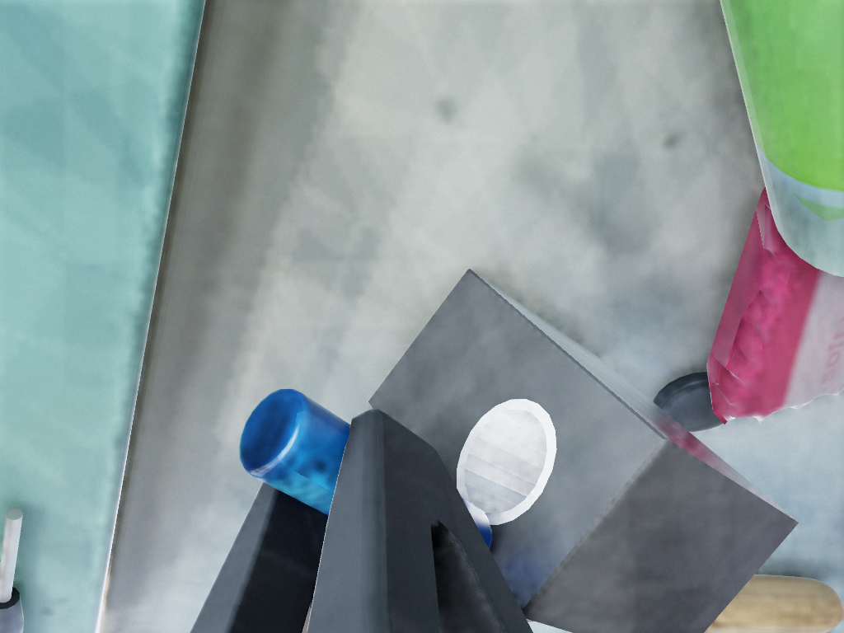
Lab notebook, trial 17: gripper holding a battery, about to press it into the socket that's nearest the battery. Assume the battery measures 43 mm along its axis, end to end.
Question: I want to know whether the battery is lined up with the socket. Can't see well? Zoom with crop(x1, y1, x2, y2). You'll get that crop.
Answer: crop(290, 183, 740, 633)
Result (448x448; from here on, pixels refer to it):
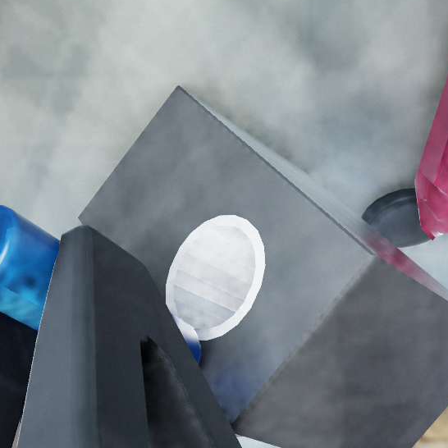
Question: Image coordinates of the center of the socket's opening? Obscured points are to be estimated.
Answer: [213, 276]
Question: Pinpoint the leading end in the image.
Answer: [174, 359]
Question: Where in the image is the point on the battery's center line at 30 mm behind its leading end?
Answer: [46, 287]
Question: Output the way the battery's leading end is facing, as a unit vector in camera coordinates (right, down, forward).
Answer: [0.55, 0.48, 0.68]
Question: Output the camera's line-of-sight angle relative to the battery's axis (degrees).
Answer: 35.8°
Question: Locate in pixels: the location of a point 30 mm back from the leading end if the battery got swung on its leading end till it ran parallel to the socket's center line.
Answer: [18, 302]
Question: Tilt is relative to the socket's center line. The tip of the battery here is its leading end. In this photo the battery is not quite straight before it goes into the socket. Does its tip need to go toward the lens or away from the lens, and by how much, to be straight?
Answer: Toward the lens, 7.0°
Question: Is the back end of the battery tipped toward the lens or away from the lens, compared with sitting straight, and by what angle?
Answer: Toward the lens, 7.0°
